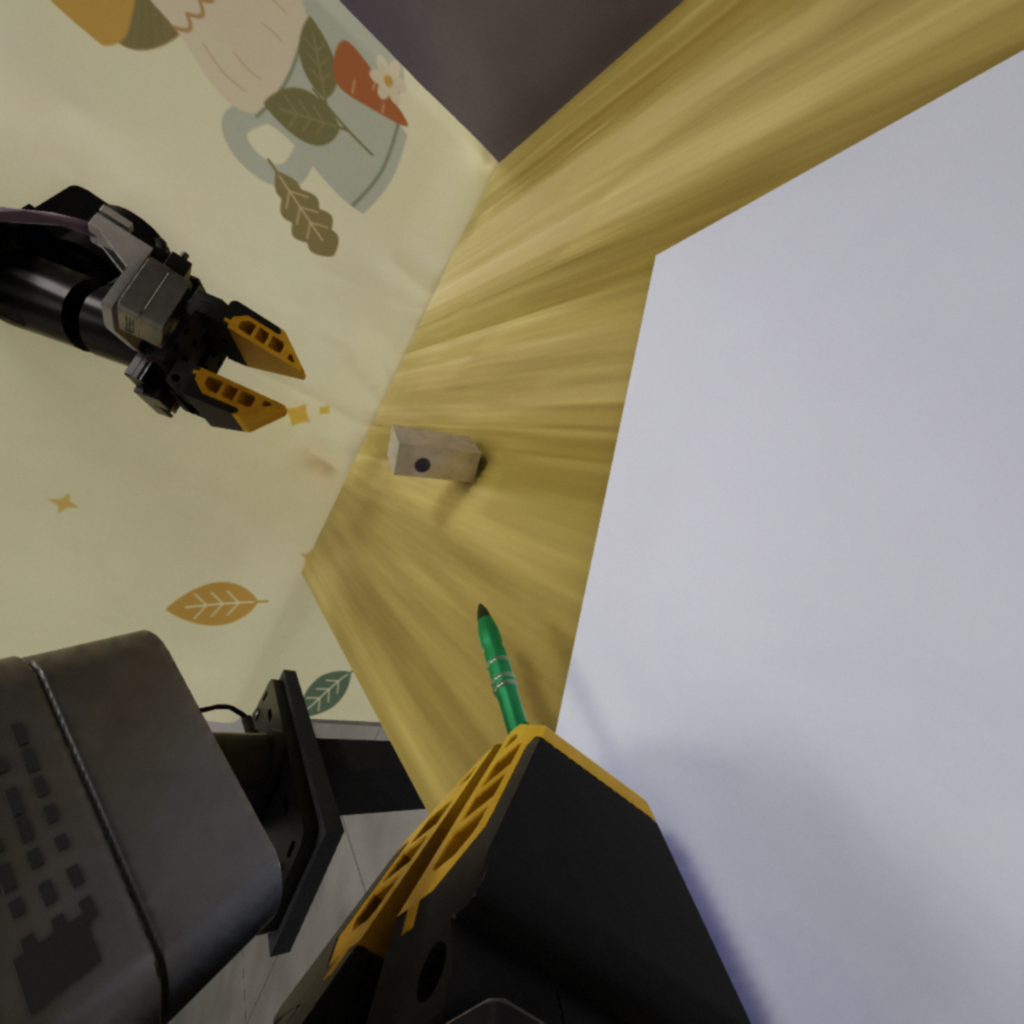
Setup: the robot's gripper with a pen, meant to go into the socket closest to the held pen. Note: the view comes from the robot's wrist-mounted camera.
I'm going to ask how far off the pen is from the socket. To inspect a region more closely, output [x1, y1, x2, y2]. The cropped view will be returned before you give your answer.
[330, 420, 650, 740]
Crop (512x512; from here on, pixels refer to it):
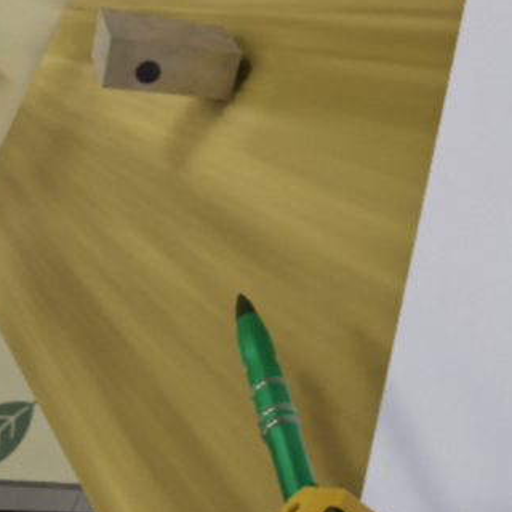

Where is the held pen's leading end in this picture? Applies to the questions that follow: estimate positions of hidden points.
(240, 295)

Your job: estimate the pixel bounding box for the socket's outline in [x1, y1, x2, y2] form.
[135, 60, 161, 83]

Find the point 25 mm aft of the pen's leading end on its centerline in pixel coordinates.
(263, 372)

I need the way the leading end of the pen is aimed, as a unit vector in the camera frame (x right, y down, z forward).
[-0.29, -0.57, 0.77]

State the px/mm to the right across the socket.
2.5

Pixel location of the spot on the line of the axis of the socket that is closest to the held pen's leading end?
(237, 283)

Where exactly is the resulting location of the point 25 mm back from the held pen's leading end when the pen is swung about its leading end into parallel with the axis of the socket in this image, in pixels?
(271, 369)

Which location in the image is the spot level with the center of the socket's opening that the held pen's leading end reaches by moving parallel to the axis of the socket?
(150, 82)

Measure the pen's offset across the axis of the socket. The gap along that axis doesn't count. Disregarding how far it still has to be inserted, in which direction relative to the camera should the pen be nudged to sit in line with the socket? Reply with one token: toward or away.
toward

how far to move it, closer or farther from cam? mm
closer, 4.9 mm

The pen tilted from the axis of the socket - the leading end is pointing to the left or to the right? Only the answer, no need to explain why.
Right

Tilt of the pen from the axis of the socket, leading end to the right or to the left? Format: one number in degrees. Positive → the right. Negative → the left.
5
